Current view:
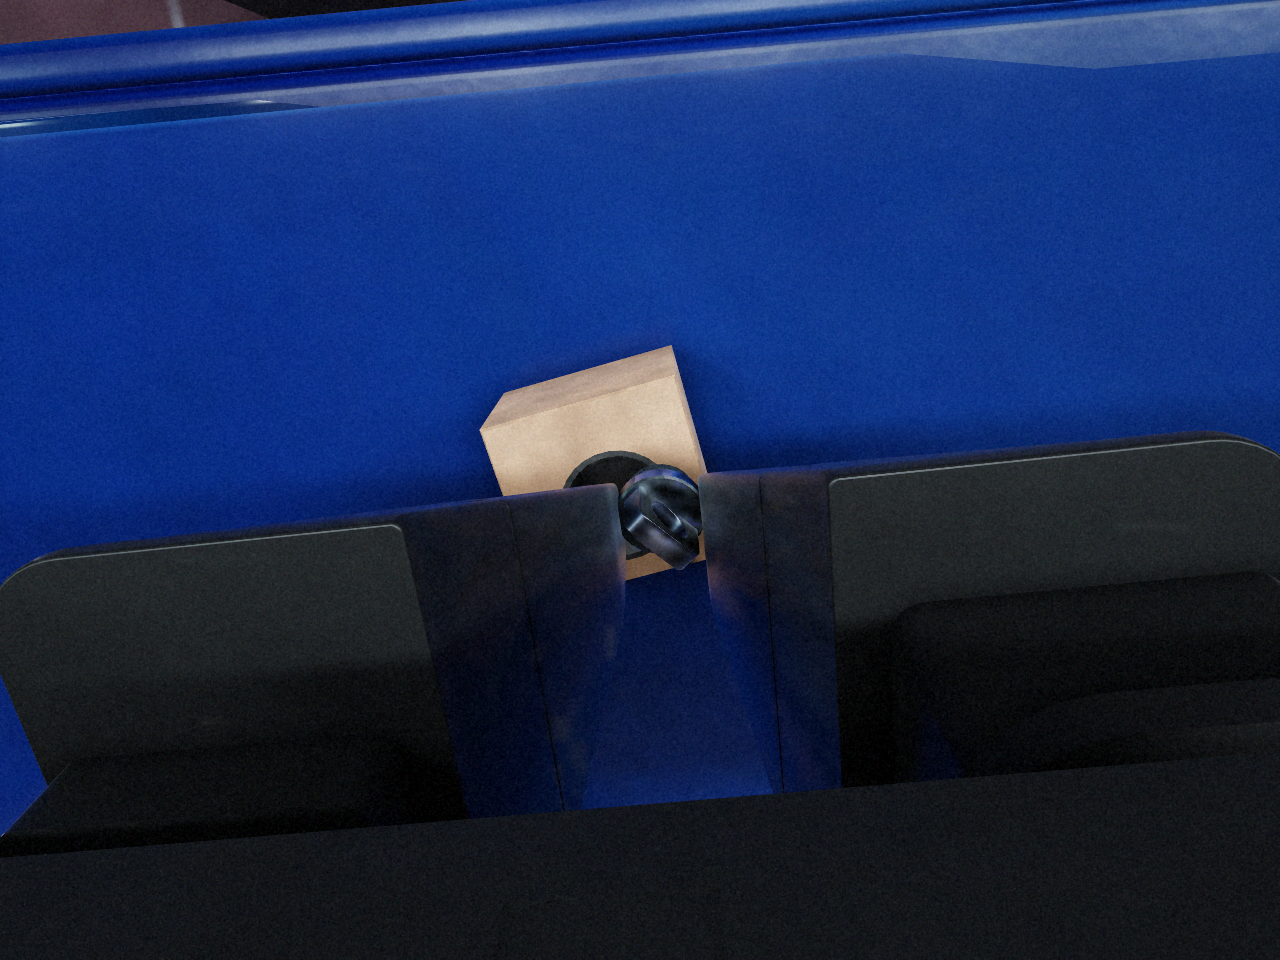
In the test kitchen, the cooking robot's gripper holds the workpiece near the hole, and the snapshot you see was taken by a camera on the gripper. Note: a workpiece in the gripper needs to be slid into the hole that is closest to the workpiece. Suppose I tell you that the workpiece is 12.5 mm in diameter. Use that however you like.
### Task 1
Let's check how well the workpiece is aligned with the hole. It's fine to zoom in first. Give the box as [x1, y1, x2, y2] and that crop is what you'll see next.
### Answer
[500, 310, 830, 640]
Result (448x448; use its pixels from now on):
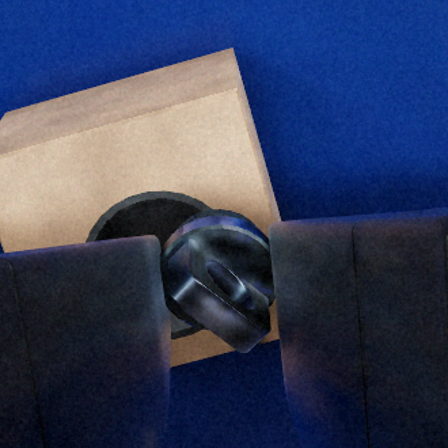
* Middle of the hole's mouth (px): [161, 266]
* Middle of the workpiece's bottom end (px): [217, 250]
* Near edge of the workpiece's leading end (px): [219, 207]
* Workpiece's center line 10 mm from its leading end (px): [219, 299]
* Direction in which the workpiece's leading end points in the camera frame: [0.00, -0.47, 0.88]
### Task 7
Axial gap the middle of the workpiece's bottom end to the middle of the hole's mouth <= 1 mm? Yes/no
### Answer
No
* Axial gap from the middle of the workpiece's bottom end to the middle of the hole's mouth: 12.8 mm
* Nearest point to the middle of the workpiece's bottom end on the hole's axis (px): [157, 307]
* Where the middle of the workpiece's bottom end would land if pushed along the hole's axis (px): [216, 214]
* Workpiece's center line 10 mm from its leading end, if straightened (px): [218, 284]
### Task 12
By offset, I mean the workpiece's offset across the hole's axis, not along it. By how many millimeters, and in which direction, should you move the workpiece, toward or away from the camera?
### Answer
6.8 mm away from the camera
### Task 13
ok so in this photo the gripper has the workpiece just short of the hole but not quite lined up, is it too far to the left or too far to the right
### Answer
too far to the right
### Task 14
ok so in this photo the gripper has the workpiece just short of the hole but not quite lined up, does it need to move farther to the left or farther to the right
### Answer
farther to the left
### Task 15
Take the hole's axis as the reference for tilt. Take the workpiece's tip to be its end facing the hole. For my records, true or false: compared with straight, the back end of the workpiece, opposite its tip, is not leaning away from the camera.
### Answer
False
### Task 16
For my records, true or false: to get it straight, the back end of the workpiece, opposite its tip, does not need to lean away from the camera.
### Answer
True
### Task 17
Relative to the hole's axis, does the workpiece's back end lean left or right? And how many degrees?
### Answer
Right, 1 deg
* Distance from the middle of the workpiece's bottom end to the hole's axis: 9.2 mm
